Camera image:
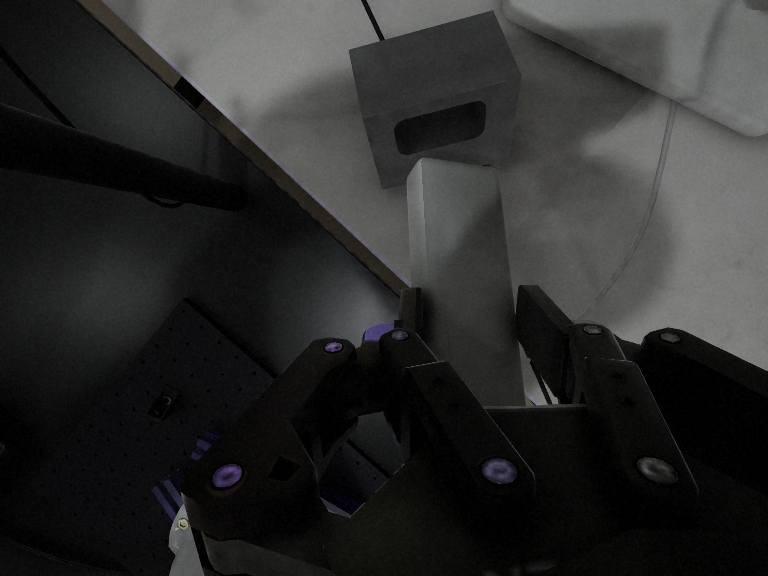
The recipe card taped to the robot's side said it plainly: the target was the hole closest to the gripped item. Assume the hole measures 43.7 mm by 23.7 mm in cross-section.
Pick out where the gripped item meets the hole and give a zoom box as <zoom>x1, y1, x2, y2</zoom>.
<zoom>200, 10, 630, 440</zoom>
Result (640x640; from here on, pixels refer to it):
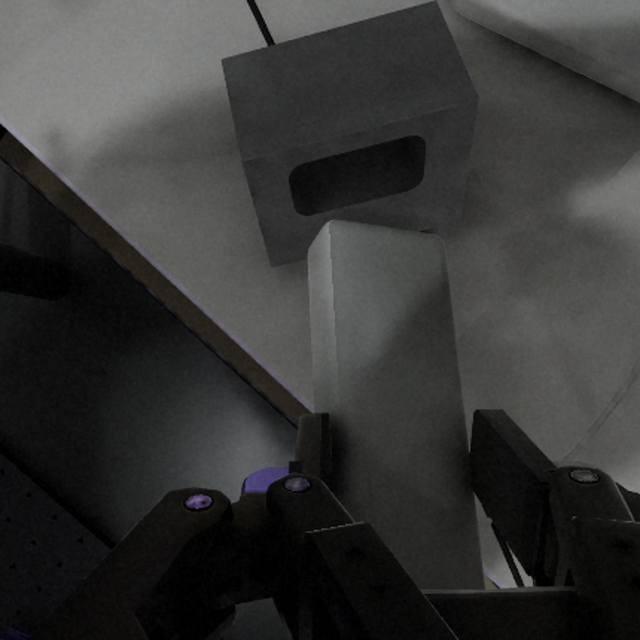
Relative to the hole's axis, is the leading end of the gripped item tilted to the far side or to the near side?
near side
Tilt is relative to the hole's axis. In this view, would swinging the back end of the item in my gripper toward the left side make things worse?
Yes
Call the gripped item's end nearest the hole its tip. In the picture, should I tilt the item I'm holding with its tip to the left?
Yes
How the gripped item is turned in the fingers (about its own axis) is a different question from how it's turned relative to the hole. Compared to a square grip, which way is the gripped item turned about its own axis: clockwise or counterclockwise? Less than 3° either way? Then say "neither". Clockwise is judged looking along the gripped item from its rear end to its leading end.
clockwise
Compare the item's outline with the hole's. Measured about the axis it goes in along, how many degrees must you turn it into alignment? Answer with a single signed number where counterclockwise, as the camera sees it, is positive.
+25.3 degrees
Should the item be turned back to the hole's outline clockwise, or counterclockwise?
counterclockwise
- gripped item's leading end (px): x=375, y=238
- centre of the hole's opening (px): x=357, y=177
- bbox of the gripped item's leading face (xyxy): [308, 213, 443, 259]
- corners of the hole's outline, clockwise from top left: x=286, y=167, x=427, y=131, x=423, y=187, x=296, y=219
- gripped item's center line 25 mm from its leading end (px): x=381, y=313
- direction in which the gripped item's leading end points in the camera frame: [-0.03, -0.96, 0.28]
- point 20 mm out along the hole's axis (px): x=372, y=225
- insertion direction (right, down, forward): [-0.17, -0.89, 0.42]
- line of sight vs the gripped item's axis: 58.8°
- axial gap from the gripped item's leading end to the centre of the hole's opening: 25 mm
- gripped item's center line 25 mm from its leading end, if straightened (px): x=395, y=305
